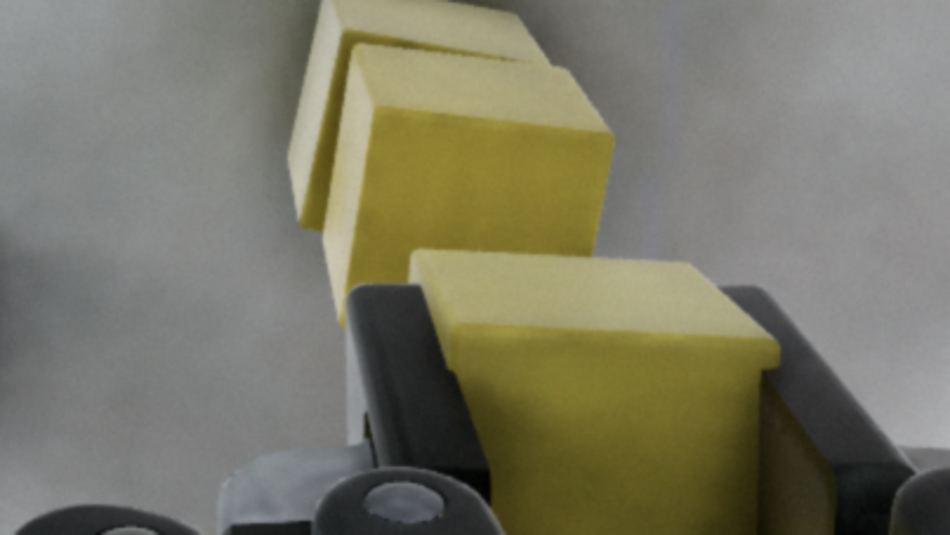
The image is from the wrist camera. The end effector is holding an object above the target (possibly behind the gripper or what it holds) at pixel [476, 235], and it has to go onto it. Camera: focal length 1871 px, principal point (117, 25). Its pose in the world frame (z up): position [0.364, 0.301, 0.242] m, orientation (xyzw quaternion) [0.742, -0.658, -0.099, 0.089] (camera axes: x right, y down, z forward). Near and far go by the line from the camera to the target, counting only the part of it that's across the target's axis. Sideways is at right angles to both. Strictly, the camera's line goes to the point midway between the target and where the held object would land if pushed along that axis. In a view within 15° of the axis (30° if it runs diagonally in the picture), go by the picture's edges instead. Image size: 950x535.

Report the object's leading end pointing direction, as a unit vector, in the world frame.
[-0.14, -0.01, -0.99]
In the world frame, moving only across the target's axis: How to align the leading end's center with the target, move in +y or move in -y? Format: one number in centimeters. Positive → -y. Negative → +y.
-0.2
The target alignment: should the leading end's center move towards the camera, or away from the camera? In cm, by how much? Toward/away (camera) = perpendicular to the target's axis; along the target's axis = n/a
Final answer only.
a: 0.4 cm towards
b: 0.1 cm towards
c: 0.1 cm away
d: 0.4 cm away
a
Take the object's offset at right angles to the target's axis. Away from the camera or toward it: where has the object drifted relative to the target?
Away from it
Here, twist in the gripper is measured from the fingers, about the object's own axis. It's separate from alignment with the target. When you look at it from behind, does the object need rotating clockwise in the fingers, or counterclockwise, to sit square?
counterclockwise
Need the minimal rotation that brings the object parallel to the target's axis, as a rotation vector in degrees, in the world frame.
[1, -8, 0]
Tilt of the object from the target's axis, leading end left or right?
Left
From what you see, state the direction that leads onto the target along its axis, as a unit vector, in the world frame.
[0.00, 0.00, -1.00]
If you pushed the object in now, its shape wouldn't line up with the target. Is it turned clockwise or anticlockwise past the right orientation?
It's turned anticlockwise past it.
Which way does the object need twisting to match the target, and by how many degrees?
Clockwise, 4°
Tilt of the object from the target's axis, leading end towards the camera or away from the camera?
Away
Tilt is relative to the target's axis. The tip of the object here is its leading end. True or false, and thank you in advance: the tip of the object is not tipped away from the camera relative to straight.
False
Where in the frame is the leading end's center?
(540, 389)
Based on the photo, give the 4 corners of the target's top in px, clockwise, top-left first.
(373, 105), (619, 134), (575, 360), (337, 332)
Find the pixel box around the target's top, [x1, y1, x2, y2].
[337, 105, 619, 360]
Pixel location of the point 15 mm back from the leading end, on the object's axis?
(576, 445)
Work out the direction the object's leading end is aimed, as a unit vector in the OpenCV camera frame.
[0.02, -0.12, 0.99]
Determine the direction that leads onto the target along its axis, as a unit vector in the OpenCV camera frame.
[0.03, -0.26, 0.96]
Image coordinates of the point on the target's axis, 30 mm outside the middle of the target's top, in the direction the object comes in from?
(527, 358)
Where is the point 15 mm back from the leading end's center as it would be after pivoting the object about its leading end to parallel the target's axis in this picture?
(574, 469)
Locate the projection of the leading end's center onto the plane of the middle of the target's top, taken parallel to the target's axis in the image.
(490, 270)
